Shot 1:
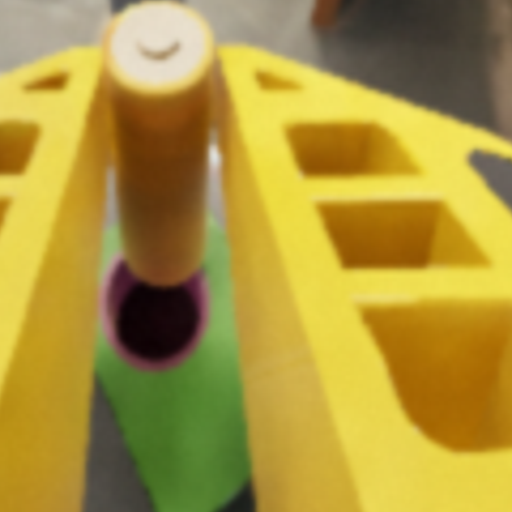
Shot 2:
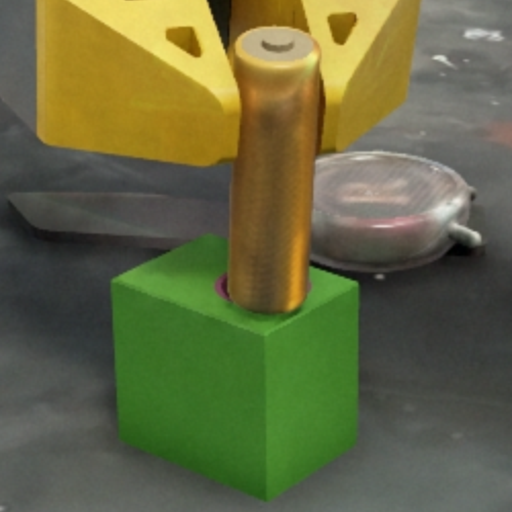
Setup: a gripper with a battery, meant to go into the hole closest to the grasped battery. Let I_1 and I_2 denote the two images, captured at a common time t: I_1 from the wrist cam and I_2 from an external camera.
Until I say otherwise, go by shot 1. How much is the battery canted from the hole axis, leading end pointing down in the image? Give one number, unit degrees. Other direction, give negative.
10
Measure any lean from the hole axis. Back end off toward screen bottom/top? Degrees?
Toward screen top, 10°
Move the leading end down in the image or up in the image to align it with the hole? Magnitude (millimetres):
down, 7.5 mm
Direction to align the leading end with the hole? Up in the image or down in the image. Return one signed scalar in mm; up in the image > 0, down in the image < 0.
-7.5
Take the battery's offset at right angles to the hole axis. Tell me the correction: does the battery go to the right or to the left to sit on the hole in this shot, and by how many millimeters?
To the left, 1.6 millimeters
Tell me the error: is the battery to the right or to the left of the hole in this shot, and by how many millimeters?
To the right, 1.6 millimeters
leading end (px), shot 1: (163, 239)
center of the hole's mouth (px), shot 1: (154, 298)
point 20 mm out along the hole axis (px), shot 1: (149, 263)
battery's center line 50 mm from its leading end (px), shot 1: (157, 36)
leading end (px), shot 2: (267, 293)
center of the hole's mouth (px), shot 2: (262, 285)
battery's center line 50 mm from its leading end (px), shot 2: (277, 39)
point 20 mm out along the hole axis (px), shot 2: (261, 182)
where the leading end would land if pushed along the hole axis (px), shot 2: (268, 303)
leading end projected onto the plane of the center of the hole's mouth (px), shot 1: (163, 243)
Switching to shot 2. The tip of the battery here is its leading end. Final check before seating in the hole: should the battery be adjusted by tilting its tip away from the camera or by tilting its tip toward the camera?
It should be adjusted by tilting its tip 10° toward the camera.
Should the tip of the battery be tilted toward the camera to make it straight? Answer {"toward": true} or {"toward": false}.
{"toward": true}
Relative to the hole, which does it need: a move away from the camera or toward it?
away
